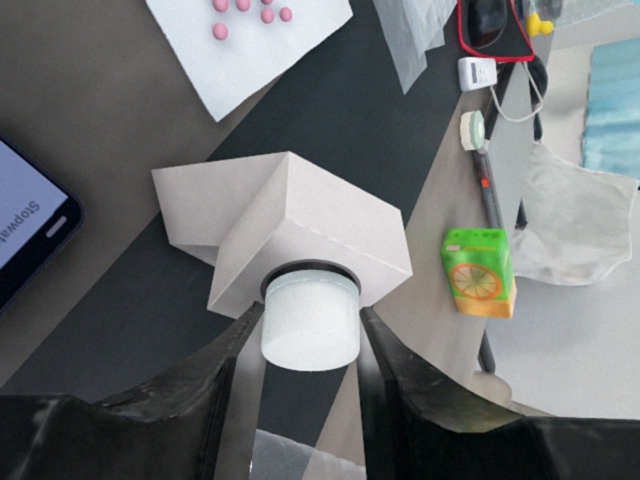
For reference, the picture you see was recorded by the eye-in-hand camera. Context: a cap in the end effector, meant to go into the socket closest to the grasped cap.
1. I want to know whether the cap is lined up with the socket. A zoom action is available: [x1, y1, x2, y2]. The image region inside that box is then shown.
[220, 190, 400, 370]
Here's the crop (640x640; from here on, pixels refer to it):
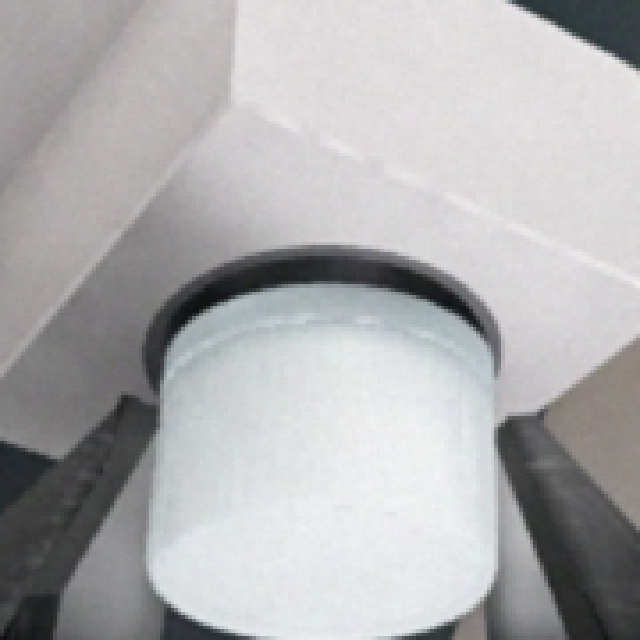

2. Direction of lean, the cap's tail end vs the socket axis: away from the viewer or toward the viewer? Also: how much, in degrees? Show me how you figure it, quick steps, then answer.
Leading end at (328, 376)
20 mm back along its center line: (322, 574)
If it were straight, that would be at (327, 565)
The difference has a component of 9.1 px away from the viewer
At about 5.52 px/mm, that's 9.1 / 5.52 = 1.6 mm
Its tail end leans asin(1.6 / 20) = 5° that way, so its leading end points toward the viewer
Answer: away, 5°

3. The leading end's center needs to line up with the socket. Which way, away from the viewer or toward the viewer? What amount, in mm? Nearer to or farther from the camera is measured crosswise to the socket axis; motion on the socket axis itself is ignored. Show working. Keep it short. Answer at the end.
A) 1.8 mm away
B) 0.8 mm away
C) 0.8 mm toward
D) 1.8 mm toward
Leading end at (328, 376), socket at (322, 361)
Gap along the axis ≈ 3.1 mm
Pushed straight in, it lands at (328, 350)
Its miss has a component of 11.1 px toward the viewer
Scale that way ≈ 6.0 px/mm
Offset = 11.1 / 6.0 = 1.8 mm
Answer: A
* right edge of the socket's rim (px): (490, 362)
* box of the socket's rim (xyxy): [157, 255, 487, 451]
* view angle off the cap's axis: 60°
